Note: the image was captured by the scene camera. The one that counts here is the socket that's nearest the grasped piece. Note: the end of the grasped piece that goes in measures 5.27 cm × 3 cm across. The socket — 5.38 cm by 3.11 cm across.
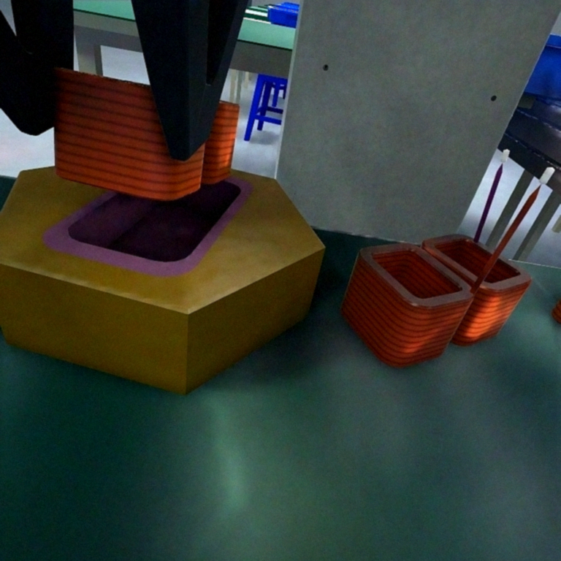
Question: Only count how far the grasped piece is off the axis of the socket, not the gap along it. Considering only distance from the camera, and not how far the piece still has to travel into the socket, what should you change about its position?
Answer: Move it closer to the camera
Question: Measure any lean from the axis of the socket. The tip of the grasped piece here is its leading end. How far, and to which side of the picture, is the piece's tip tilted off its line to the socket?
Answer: 5° to the left
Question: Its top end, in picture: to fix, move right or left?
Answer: left
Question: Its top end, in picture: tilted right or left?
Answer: right
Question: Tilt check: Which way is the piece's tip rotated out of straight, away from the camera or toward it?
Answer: The tip is rotated 11° toward the camera.
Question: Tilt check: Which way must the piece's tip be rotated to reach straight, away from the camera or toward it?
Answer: The tip must be rotated 11° away from the camera.
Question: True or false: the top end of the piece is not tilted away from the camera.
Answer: False
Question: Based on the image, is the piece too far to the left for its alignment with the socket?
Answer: Yes
